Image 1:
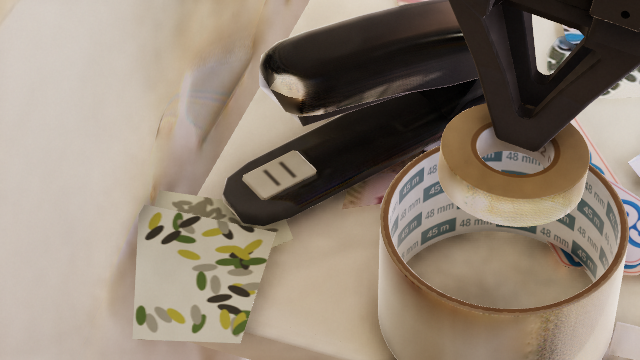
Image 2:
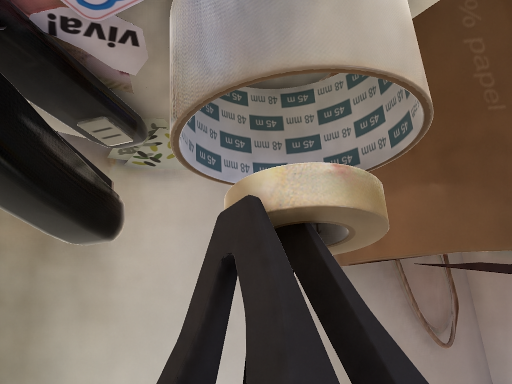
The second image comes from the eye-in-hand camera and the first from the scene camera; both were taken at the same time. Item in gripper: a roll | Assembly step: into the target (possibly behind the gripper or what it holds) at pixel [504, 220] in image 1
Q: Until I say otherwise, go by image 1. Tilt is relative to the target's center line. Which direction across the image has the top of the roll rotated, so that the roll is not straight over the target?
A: Right
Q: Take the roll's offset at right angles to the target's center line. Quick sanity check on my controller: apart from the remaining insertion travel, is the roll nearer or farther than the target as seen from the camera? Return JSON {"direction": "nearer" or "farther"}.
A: {"direction": "farther"}
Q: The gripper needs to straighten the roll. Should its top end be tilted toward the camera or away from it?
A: toward
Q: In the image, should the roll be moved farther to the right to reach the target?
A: No
